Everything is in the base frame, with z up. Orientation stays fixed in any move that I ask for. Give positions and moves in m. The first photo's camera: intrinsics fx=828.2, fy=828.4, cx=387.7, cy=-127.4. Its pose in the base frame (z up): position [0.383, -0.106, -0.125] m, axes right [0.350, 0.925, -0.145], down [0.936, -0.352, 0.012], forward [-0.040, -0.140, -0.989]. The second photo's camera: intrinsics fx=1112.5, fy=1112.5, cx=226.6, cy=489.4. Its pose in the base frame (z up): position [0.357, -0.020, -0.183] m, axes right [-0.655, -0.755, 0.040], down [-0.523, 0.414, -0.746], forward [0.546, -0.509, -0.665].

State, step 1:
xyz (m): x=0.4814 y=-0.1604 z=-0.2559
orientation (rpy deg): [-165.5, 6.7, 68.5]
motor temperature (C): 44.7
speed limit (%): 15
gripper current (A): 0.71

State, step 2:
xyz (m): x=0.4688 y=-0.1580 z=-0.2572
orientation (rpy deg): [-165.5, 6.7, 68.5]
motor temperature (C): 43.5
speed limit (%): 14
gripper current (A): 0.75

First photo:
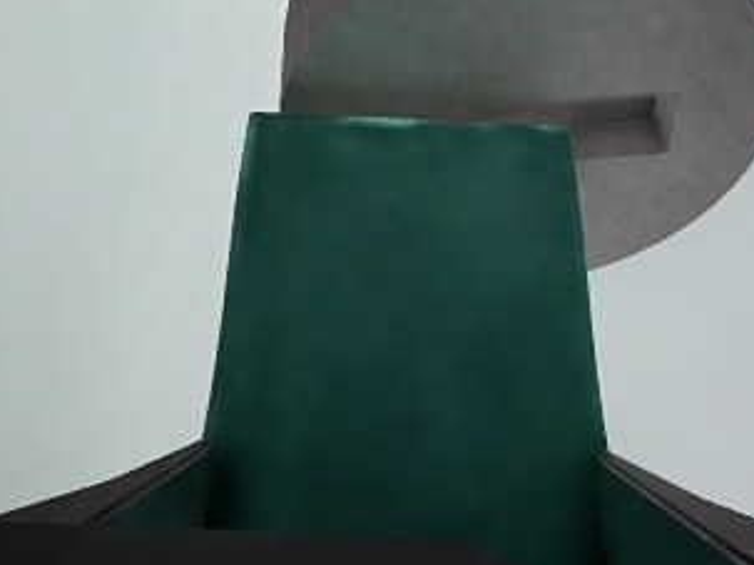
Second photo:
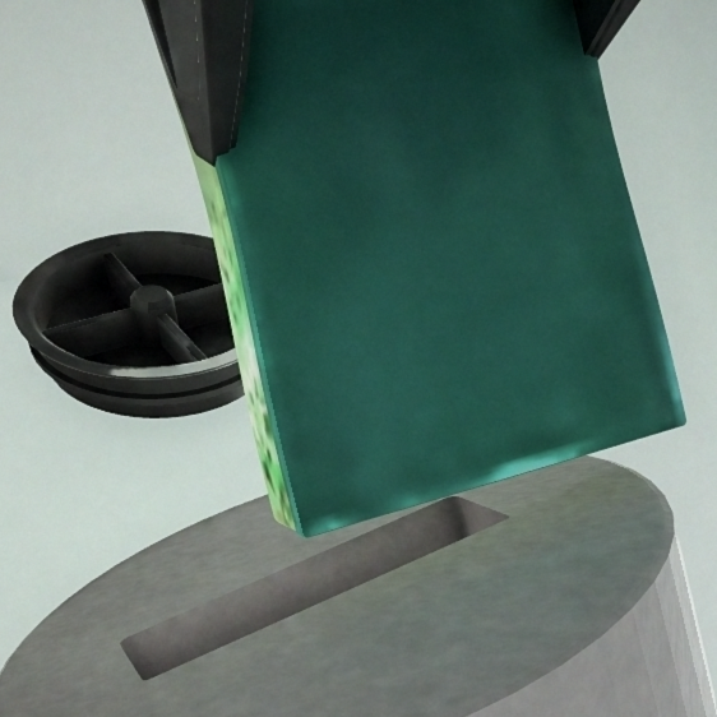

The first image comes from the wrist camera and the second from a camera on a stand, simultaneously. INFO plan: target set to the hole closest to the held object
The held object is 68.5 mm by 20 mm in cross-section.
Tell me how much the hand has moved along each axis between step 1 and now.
x=-0.0126 y=0.0024 z=-0.0013

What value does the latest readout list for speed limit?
14%

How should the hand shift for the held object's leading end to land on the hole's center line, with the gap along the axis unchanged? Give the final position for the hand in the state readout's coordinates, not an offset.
x=0.4864 y=-0.1333 z=-0.2683
